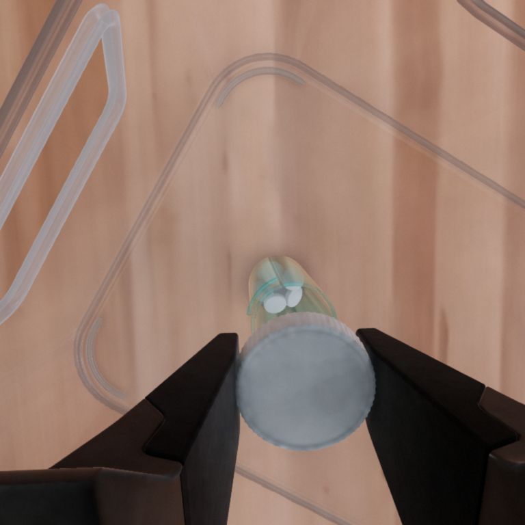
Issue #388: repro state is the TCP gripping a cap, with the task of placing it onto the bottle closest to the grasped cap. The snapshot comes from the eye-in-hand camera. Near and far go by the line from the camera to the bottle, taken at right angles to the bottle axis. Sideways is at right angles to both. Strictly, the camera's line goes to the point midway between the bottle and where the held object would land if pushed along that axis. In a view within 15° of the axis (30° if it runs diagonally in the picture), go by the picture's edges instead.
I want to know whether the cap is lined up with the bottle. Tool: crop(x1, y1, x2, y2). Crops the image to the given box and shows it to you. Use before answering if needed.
crop(150, 230, 410, 490)
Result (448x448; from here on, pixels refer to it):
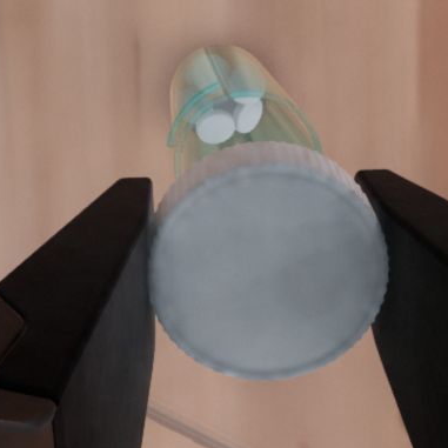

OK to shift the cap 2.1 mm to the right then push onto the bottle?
Not yet. Swing the cap's rear end 3° to the right and 6° toward the viewer, pivoting on its leading end. Then make that move, and guide it straight on.
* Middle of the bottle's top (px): (249, 164)
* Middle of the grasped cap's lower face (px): (262, 247)
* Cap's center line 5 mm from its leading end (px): (267, 269)
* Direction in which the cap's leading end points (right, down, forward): [-0.02, -0.26, 0.97]

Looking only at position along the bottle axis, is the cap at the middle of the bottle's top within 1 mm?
No
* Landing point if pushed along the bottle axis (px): (236, 171)
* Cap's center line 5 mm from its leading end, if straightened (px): (268, 264)
